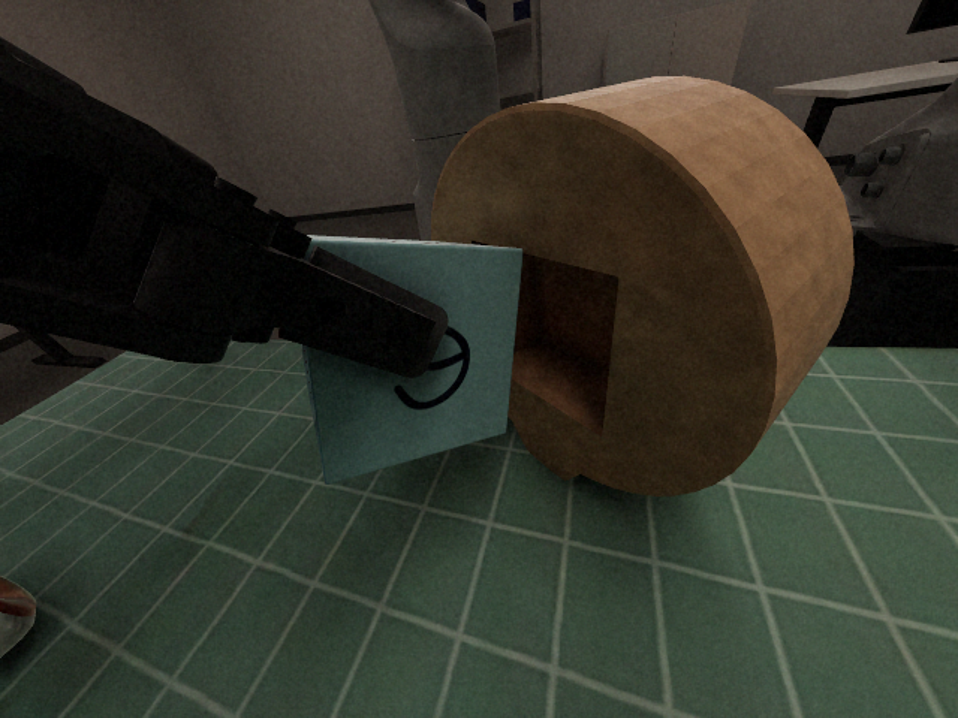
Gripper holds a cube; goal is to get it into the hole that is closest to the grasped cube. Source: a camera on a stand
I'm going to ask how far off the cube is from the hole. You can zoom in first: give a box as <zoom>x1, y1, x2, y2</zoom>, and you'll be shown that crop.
<zoom>320, 150, 720, 550</zoom>
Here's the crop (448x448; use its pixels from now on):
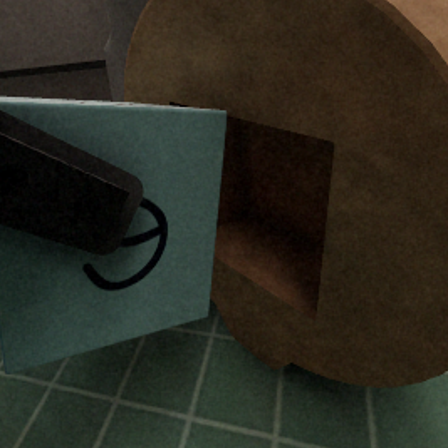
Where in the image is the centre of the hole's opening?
(241, 209)
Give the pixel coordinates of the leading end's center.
(167, 198)
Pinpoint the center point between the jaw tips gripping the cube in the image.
(83, 186)
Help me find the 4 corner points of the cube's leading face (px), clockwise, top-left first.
(133, 102), (229, 110), (209, 317), (132, 248)
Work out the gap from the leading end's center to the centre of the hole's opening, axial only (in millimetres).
15.4
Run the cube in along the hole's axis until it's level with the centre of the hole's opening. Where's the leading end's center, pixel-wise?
(196, 182)
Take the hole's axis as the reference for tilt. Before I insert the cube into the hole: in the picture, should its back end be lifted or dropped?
Dropped
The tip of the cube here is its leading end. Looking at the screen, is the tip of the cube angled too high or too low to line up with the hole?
Too low
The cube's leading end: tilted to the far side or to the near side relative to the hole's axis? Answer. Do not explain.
far side
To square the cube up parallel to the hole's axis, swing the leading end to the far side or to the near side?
near side
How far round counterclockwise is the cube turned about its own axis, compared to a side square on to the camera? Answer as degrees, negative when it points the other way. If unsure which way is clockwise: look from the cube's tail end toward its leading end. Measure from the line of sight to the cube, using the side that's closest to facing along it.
-16.8
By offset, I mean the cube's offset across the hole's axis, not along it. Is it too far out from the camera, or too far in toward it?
Too far out from the camera, 17.6 mm.
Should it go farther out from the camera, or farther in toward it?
Farther in toward the camera, 17.6 mm.
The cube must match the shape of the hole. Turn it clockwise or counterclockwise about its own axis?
clockwise
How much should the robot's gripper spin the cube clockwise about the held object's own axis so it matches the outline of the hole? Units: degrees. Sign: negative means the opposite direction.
7.6
